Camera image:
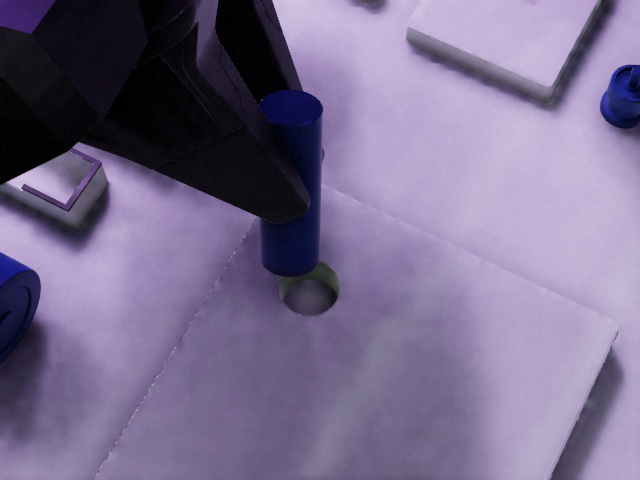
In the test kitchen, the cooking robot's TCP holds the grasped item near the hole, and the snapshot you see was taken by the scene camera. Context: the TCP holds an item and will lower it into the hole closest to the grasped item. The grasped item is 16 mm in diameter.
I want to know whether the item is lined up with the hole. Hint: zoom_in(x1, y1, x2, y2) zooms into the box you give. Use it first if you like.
zoom_in(170, 40, 520, 390)
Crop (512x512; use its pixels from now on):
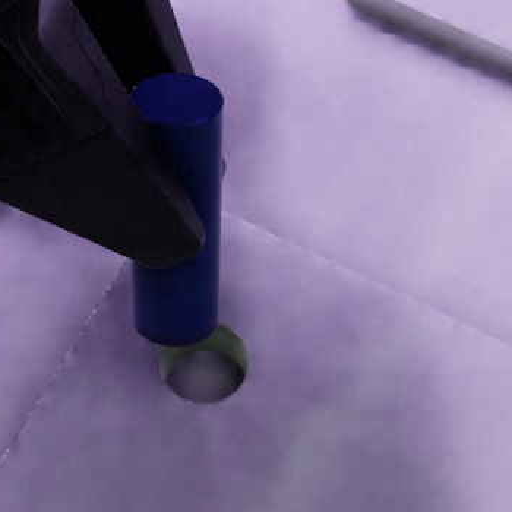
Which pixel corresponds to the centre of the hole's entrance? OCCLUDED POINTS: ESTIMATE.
(204,362)
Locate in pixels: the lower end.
(175,319)
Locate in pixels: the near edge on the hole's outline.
(207,403)
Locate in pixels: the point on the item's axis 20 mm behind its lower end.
(175,234)
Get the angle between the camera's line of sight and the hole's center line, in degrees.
23.0
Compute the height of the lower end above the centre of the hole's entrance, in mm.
16
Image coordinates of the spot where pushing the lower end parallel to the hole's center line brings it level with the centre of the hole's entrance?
(178,354)
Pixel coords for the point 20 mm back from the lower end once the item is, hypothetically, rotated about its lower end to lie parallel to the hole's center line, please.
(171,272)
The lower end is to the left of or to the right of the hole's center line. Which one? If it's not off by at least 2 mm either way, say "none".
Left
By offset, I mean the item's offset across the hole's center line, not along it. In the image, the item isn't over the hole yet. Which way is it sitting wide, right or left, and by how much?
Left, 5 mm
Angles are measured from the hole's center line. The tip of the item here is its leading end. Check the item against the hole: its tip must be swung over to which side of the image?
Right
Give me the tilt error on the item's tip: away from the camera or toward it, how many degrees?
Toward the camera, 24.4°
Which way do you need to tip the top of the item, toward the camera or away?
toward
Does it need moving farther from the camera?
No.
